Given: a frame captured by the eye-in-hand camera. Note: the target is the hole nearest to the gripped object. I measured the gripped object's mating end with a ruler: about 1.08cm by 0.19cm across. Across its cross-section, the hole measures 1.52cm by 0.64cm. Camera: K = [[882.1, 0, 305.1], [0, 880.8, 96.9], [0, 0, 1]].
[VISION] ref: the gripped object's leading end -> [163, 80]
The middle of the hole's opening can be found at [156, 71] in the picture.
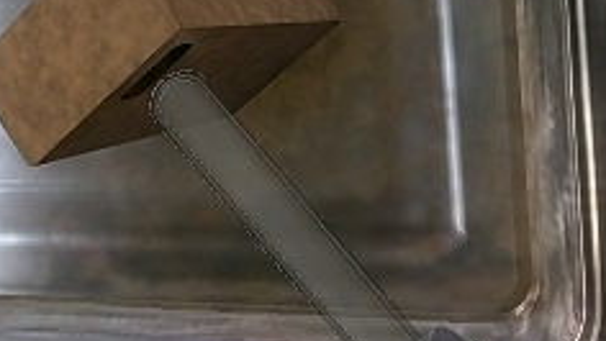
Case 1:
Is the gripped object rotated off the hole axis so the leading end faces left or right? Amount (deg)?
5 degrees left

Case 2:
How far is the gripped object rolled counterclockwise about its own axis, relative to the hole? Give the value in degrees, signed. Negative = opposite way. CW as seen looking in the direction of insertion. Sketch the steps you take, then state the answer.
Across its leading end, its midline runs from [145, 95] to [181, 64]
Matched to the hole, that would run from [149, 95] to [177, 64]
So it's rolled about 25° clockwise
Final answer: -25
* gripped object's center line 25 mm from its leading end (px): [260, 194]
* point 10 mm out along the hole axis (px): [190, 120]
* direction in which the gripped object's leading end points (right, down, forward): [-0.65, -0.75, 0.13]
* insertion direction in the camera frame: [-0.58, -0.80, 0.16]
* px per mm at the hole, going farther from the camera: 1.7
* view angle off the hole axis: 74 degrees
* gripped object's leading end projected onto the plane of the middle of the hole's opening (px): [157, 71]
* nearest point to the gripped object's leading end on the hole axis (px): [162, 80]
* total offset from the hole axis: 0.2 mm
